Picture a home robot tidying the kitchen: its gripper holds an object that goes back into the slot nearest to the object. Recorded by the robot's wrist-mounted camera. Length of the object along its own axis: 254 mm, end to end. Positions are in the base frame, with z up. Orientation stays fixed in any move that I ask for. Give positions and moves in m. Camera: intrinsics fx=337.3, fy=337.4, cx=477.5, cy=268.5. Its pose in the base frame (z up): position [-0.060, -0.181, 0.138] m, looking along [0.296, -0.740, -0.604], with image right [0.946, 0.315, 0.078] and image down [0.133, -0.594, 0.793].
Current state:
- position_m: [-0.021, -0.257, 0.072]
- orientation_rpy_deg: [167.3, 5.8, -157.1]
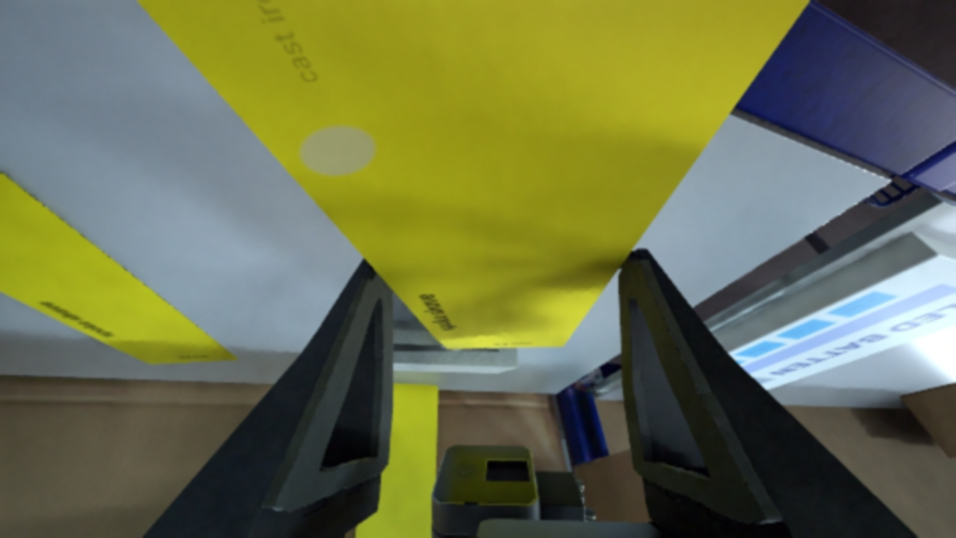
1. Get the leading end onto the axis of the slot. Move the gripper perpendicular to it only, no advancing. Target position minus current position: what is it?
[-0.033, 0.000, -0.002]

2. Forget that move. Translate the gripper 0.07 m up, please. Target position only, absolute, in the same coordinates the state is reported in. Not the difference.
[-0.021, -0.257, 0.142]

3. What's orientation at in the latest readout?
[167.3, 5.8, -157.1]
